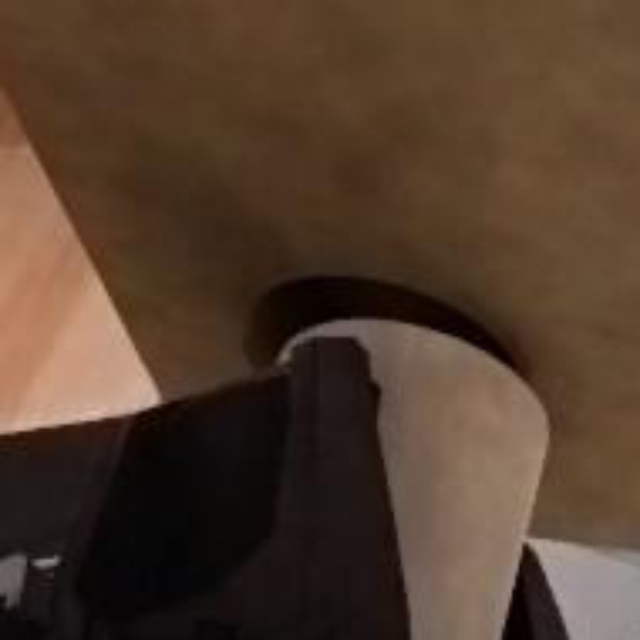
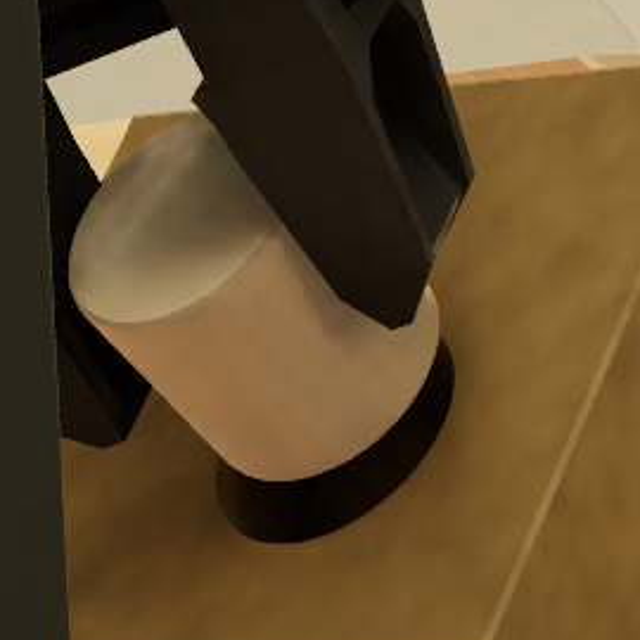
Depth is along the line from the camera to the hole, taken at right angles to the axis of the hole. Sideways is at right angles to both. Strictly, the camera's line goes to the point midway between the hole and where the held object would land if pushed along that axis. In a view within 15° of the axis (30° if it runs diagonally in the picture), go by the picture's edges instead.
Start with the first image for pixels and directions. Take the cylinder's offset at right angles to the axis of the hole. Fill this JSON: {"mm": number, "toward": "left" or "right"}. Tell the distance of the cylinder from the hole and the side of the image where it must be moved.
{"mm": 4.3, "toward": "left"}

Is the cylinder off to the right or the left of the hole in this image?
The right

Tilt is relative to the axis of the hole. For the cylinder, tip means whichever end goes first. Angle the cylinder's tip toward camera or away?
away

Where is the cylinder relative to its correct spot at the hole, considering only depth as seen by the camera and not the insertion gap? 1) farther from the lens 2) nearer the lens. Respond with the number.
2
